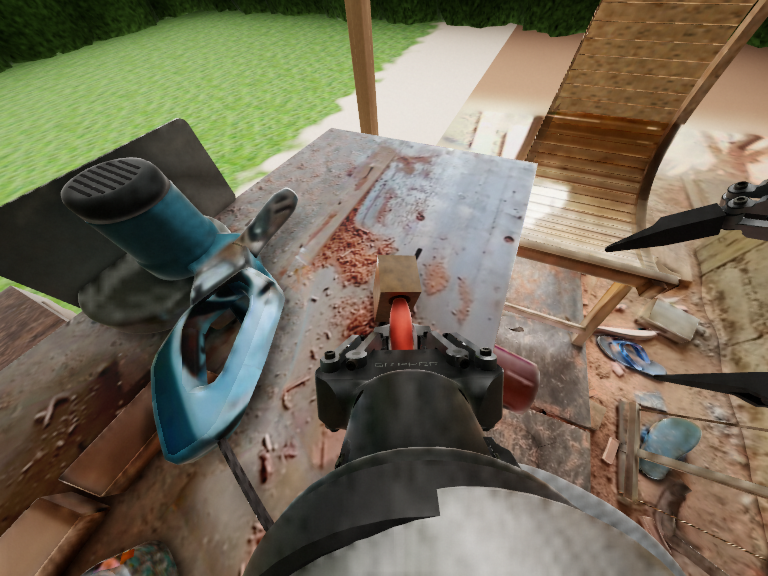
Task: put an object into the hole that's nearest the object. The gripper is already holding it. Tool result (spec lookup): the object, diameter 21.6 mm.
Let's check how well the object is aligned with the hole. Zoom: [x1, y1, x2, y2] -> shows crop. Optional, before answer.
[350, 270, 450, 370]
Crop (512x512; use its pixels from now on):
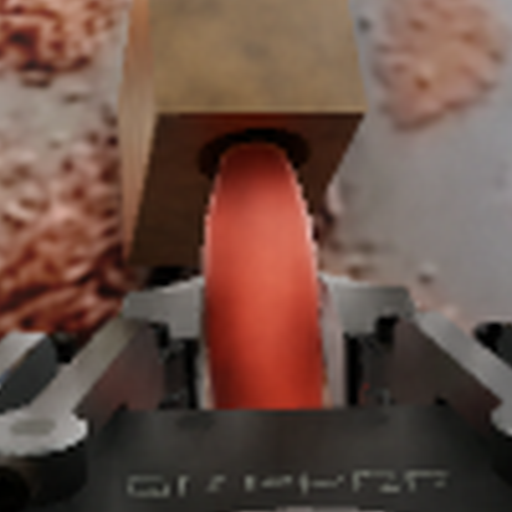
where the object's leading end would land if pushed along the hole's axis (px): [253, 155]
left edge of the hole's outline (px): [193, 163]
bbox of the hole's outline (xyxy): [193, 127, 312, 183]

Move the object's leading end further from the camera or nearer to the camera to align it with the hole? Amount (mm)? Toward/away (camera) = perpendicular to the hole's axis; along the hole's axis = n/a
Hard to tell from this view: somewhere between 4.0 mm nearer and 6.0 mm further. A closer look or another angle would help.

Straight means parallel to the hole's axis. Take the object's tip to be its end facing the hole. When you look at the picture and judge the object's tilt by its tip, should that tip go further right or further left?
The tip should go further left.

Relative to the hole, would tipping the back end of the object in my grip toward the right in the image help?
Yes
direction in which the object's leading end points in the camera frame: [-0.01, -0.81, 0.58]
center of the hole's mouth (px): [252, 156]

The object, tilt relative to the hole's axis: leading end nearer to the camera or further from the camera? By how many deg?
further, 5.1°

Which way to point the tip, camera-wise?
Toward the camera.
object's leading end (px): [254, 160]
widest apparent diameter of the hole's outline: 119 px
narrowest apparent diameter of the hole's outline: 55 px
